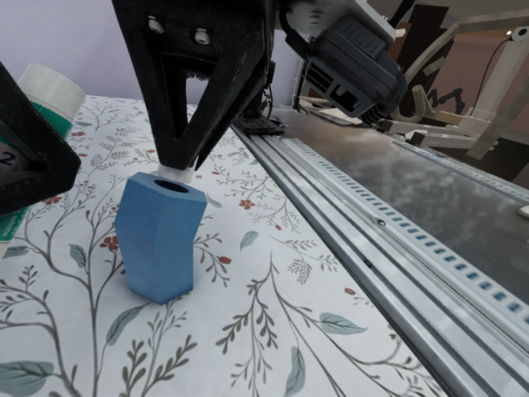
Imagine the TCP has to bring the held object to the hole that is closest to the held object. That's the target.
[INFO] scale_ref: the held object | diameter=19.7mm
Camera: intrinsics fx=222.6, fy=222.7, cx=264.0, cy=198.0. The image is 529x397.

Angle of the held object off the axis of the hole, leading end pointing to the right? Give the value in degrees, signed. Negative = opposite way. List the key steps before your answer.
Leading end at (174, 178)
10 mm back along its center line: (178, 162)
If it were straight, that would be at (179, 162)
The difference has a component of 1.0 px to the left
At about 1.83 px/mm, that's 1.0 / 1.83 = 0.5 mm
Its rear end leans asin(0.5 / 10) = 3° that way, so its leading end points to the right
Final answer: 3
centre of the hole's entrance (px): (172, 186)
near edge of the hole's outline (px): (170, 190)
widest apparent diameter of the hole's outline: 37 px
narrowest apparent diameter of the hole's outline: 7 px
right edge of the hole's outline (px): (189, 191)
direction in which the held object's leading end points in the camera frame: [-0.31, 0.94, 0.12]
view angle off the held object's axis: 81°
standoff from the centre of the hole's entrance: 4.9 mm
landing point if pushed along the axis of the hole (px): (171, 186)
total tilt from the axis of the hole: 4°
